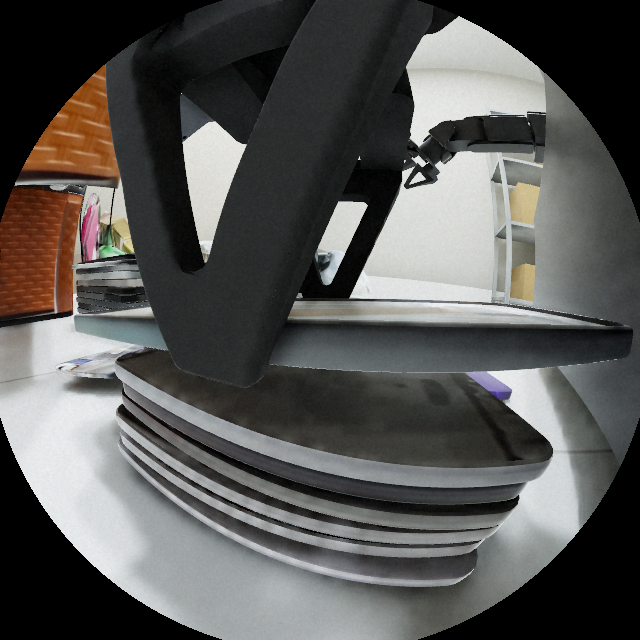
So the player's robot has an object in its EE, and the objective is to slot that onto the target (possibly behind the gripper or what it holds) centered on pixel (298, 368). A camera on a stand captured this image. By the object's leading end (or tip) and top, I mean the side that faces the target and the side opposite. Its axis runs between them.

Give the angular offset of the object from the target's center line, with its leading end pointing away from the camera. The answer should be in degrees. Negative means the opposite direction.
-1
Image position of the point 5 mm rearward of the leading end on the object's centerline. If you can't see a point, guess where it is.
(307, 306)
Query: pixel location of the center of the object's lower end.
(308, 323)
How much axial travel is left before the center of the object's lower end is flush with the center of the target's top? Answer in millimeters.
15.6 mm
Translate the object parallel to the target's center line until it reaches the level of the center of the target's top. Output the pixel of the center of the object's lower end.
(304, 373)
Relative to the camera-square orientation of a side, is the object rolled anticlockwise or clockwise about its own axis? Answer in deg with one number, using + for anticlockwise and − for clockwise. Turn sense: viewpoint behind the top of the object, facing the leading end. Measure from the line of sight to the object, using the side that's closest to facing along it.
-16
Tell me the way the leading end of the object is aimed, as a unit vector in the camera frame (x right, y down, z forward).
[0.01, 0.99, 0.13]
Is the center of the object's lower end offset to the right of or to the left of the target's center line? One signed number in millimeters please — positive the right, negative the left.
1.9
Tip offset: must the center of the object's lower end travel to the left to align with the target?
yes
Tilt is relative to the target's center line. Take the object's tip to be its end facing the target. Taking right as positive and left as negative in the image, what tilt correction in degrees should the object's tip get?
-5°
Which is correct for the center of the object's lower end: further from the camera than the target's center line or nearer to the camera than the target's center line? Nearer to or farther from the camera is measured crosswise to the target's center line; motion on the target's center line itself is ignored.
nearer
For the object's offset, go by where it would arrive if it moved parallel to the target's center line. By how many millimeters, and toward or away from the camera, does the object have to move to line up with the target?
3.8 mm away from the camera.
